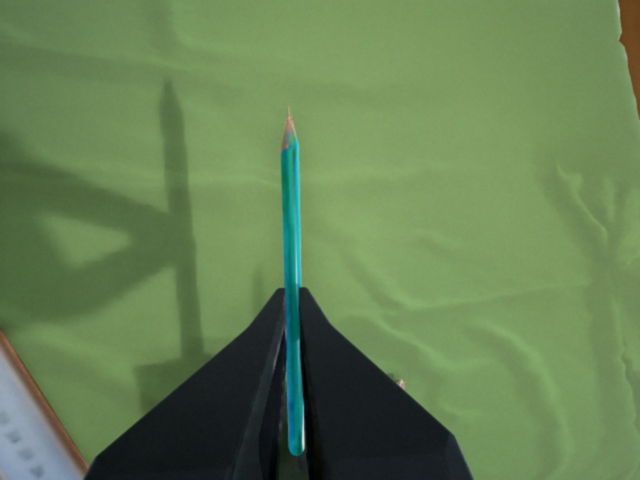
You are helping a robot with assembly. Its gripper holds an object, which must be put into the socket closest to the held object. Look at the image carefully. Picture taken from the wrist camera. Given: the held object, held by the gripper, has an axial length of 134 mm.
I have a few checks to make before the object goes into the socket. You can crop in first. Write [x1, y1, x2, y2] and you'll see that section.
[230, 350, 360, 480]
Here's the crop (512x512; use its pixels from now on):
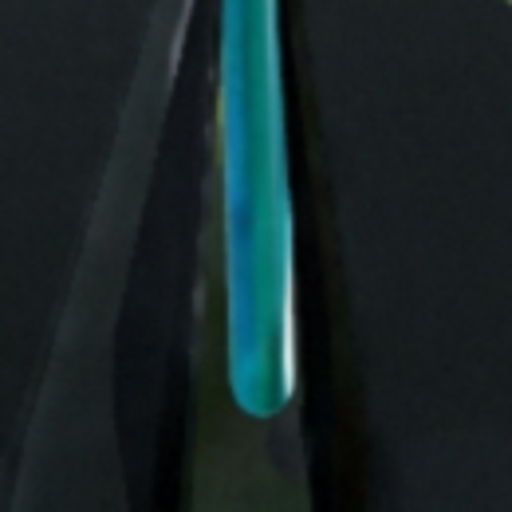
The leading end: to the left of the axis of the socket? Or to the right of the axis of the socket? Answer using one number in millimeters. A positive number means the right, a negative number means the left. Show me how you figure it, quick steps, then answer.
Leading end at (262, 391), socket at (302, 441)
Gap along the axis ≈ 2.6 mm
Pushed straight in, it lands at (265, 413)
Its miss has a component of 32.2 px to the left
Scale that way ≈ 10.0 px/mm
Offset = 32.2 / 10.0 = 3.2 mm
Answer: -3.2
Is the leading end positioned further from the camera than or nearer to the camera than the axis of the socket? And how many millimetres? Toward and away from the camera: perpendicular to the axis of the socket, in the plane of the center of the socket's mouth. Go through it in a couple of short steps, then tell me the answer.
Leading end at (262, 391), socket at (302, 441)
Gap along the axis ≈ 2.6 mm
Pushed straight in, it lands at (265, 413)
Its miss has a component of 36.1 px further from the camera
Scale that way ≈ 8.02 px/mm
Offset = 36.1 / 8.02 = 4.5 mm
Answer: 4.5 mm further
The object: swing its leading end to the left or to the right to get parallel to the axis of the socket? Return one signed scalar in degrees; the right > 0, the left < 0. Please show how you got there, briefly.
Leading end at (262, 391)
30 mm back along its center line: (255, 119)
If it were straight, that would be at (221, 121)
The difference has a component of 34.4 px to the right
At about 10.13 px/mm, that's 34.4 / 10.13 = 3.4 mm
Its rear end leans asin(3.4 / 30) = 7° that way, so its leading end points to the left
Answer: +7
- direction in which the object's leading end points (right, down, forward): [0.01, 0.99, 0.12]
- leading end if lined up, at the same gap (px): (298, 417)
